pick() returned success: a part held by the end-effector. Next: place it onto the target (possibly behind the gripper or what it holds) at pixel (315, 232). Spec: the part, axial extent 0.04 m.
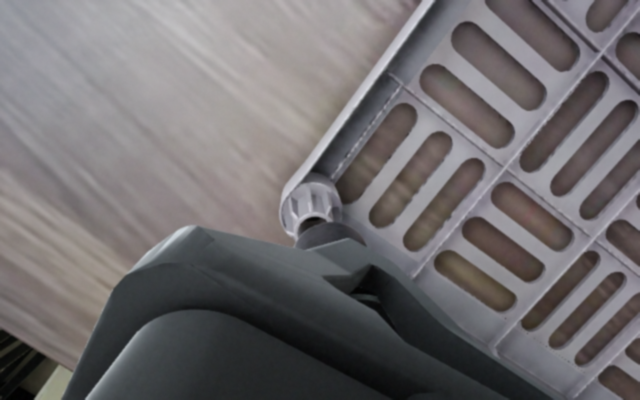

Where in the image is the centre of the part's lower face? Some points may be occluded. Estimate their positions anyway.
x=328, y=252
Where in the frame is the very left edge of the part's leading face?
x=292, y=261
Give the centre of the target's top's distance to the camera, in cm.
14.8 cm
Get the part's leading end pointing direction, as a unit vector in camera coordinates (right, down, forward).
[-0.11, -0.41, 0.91]
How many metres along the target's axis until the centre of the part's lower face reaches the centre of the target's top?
0.0150 m
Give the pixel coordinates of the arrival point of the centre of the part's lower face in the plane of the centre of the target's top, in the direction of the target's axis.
x=324, y=234
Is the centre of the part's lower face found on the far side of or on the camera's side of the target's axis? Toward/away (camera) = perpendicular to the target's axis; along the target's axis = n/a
far side
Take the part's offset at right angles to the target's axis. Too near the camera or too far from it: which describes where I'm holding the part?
Too far from it.
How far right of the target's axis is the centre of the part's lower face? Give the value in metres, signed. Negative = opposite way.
0.0028
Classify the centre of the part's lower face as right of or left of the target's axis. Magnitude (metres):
right, 0.0028 m
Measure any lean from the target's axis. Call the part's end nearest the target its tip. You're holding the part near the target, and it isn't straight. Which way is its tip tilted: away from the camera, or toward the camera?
toward
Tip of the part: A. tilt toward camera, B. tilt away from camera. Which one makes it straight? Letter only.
B
